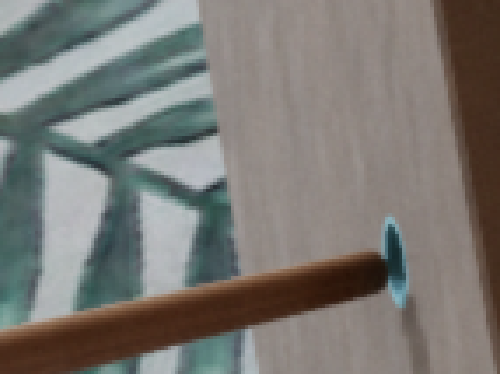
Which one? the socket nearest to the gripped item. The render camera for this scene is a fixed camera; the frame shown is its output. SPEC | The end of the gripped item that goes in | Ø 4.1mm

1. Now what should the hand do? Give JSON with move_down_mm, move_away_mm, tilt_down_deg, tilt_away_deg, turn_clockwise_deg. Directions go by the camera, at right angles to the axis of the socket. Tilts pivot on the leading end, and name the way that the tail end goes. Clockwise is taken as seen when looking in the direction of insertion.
{"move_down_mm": -0.5, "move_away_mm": 0.2, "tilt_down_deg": -5, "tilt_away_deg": 11, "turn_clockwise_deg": 0}

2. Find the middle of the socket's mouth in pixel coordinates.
(395, 261)

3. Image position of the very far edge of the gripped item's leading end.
(374, 270)

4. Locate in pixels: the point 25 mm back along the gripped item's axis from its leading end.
(99, 336)

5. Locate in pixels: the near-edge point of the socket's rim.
(403, 260)

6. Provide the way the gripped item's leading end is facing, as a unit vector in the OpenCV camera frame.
[0.88, -0.20, 0.43]

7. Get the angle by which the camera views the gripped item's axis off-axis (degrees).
66.3°

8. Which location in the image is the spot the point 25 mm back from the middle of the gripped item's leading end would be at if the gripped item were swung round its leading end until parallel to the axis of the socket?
(79, 310)

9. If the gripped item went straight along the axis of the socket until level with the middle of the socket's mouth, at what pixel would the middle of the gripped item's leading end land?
(396, 267)
